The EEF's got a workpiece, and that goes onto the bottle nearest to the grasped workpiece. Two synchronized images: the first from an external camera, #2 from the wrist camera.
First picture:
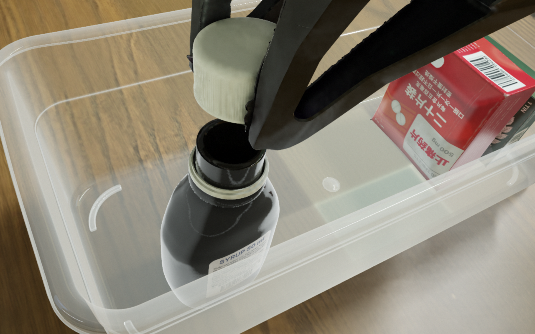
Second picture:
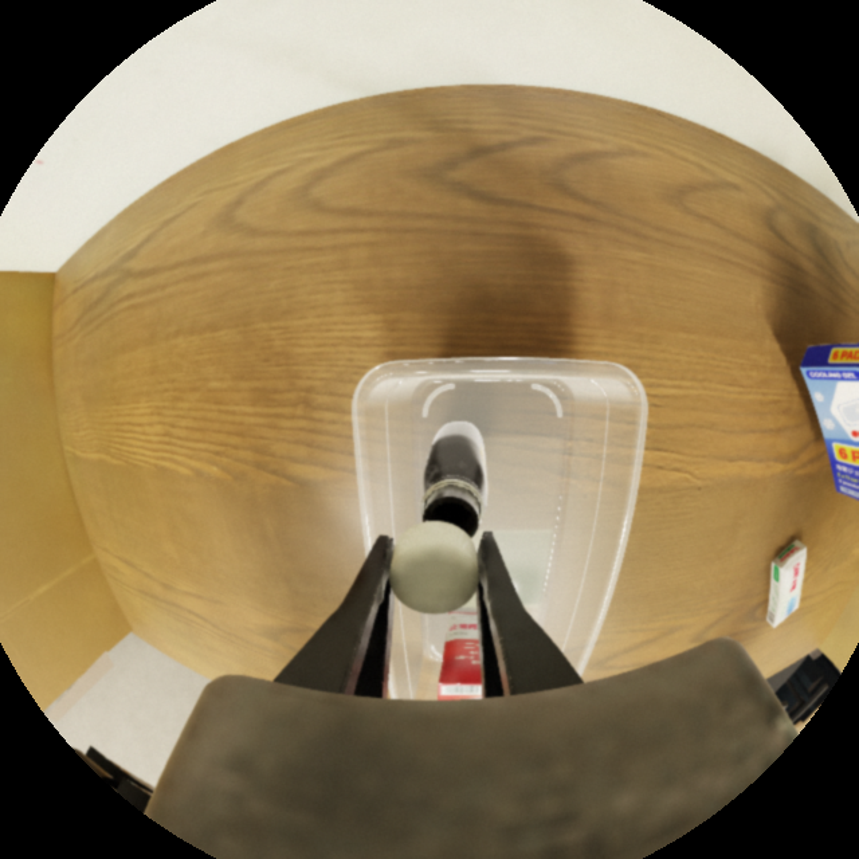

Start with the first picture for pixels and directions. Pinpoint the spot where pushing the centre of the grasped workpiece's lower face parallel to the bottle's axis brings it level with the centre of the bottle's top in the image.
[236, 148]
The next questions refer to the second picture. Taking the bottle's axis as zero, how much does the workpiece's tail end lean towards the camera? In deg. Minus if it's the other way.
+3
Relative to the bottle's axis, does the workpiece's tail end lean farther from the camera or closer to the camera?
Closer
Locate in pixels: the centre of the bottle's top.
[450, 522]
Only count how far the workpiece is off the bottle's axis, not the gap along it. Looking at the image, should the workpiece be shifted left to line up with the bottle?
No
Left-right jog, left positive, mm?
-3 mm
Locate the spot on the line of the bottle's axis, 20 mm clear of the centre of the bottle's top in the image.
[445, 547]
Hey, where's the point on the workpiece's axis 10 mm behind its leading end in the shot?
[434, 573]
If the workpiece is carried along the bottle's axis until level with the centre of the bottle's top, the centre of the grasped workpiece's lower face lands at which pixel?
[442, 522]
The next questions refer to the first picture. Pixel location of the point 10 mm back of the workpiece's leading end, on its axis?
[245, 61]
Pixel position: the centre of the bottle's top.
[232, 141]
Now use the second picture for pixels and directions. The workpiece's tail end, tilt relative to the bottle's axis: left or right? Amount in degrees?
5° right
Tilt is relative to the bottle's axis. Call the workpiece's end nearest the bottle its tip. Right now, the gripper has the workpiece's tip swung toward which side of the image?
Left
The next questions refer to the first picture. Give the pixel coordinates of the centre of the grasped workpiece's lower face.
[244, 90]
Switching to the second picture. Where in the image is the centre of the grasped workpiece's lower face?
[434, 557]
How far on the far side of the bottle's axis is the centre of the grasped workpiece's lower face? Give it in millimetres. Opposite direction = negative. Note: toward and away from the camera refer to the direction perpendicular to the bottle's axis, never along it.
0
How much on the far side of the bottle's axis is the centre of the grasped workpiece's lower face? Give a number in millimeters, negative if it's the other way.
0
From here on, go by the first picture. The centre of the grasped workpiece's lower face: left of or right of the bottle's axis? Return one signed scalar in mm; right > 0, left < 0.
+2
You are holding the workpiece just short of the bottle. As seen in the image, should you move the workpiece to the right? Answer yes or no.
No
